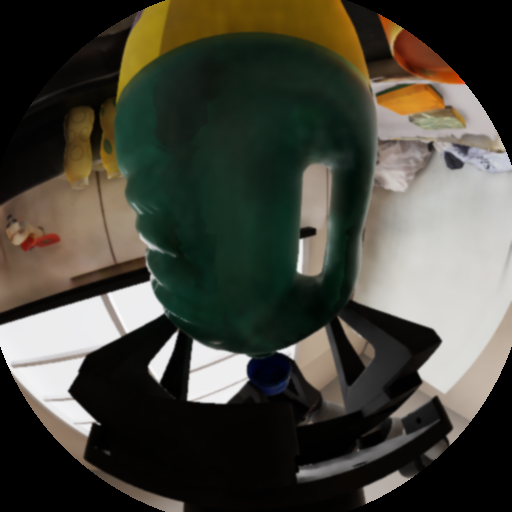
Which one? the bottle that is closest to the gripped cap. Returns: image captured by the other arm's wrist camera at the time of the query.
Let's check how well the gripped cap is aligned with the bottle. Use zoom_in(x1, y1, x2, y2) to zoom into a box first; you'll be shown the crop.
zoom_in(210, 300, 320, 410)
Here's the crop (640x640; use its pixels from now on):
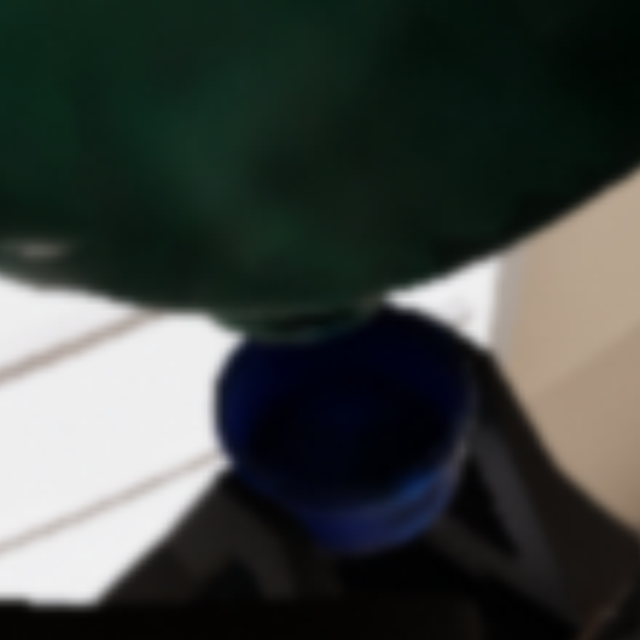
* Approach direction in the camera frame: [-0.06, -0.92, -0.38]
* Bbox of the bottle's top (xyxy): [176, 179, 403, 346]
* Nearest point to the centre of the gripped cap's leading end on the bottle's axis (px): (297, 364)
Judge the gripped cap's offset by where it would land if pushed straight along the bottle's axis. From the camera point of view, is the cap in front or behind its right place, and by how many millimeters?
In front, 4.9 mm
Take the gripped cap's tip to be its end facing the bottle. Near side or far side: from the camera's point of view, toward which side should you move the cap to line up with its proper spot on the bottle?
Far side
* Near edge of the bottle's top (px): (292, 346)
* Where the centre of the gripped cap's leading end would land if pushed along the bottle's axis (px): (338, 285)
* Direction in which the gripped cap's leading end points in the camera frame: [-0.10, -0.92, -0.37]
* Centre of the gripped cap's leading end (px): (341, 391)
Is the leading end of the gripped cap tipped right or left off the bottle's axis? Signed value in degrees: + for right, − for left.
-2
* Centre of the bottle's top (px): (289, 257)
